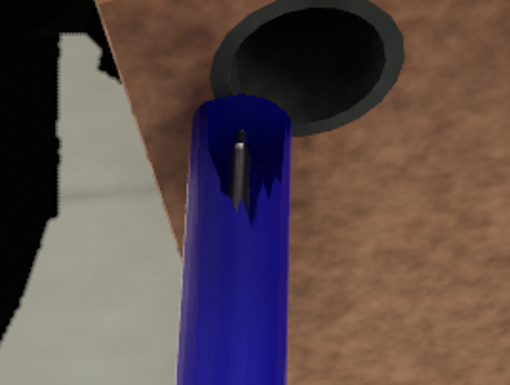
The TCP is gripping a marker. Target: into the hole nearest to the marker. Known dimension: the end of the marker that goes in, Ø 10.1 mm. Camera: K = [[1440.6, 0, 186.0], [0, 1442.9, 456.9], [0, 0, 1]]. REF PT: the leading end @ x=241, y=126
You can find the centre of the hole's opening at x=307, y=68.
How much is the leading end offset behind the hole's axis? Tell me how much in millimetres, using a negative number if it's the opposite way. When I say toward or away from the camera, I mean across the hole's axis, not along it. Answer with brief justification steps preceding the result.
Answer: Leading end at x=241, y=126, hole at x=307, y=68
Gap along the axis ≈ 0.9 mm
Pushed straight in, it lands at x=240, y=119
Its miss has a component of 36.4 px away from the viewer
Scale that way ≈ 7.08 px/mm
Offset = 36.4 / 7.08 = 5.1 mm
Final answer: +5.1
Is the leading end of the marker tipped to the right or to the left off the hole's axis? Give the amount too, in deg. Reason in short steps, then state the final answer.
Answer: Leading end at x=241, y=126
20 mm back along its center line: x=234, y=290
If it were straight, that would be at x=267, y=285
The difference has a component of 33.5 px to the left
At about 10.61 px/mm, that's 33.5 / 10.61 = 3.2 mm
Its rear end leans asin(3.2 / 20) = 9° that way, so its leading end points to the right
Final answer: Right, 9°
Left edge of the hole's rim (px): x=229, y=84
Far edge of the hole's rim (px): x=315, y=122
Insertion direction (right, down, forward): [-0.10, -0.86, 0.50]
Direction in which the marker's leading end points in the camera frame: [0.05, -0.88, 0.47]
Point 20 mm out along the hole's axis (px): x=339, y=228
